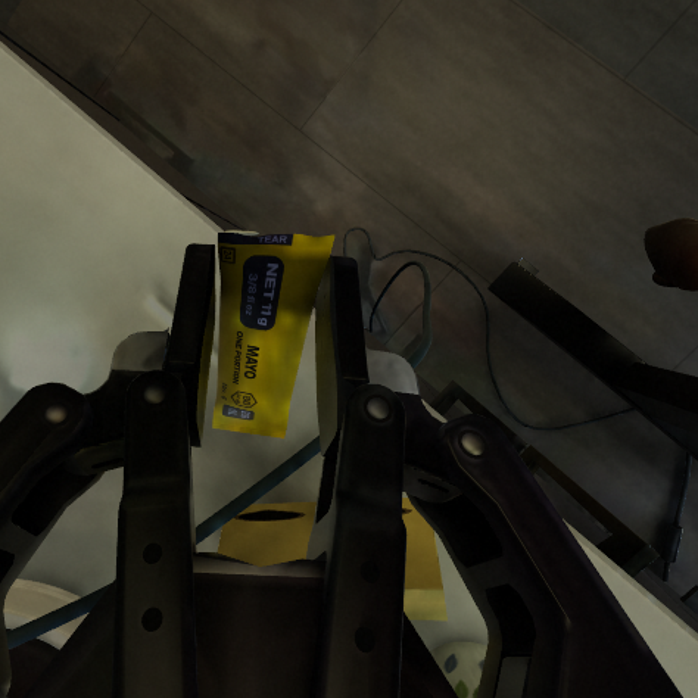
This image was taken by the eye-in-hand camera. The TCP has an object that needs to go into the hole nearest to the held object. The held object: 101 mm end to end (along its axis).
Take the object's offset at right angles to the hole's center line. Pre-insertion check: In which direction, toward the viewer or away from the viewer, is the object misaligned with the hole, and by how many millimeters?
Toward the viewer, 3.1 mm
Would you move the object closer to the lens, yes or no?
No
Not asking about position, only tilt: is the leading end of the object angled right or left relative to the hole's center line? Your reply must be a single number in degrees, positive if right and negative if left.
-14.9
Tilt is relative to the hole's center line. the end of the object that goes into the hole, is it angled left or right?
left
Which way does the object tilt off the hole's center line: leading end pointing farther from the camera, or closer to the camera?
Farther
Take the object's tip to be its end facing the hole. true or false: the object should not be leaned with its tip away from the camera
true
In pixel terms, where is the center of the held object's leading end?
[248, 432]
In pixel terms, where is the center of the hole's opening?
[268, 515]
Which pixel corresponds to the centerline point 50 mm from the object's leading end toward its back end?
[259, 355]
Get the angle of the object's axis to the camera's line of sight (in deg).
29.9°
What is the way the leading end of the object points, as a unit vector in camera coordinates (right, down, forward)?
[-0.08, 0.67, 0.74]
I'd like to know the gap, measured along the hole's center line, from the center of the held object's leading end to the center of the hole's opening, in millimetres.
57.4 mm
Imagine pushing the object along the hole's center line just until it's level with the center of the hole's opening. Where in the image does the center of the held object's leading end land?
[283, 514]
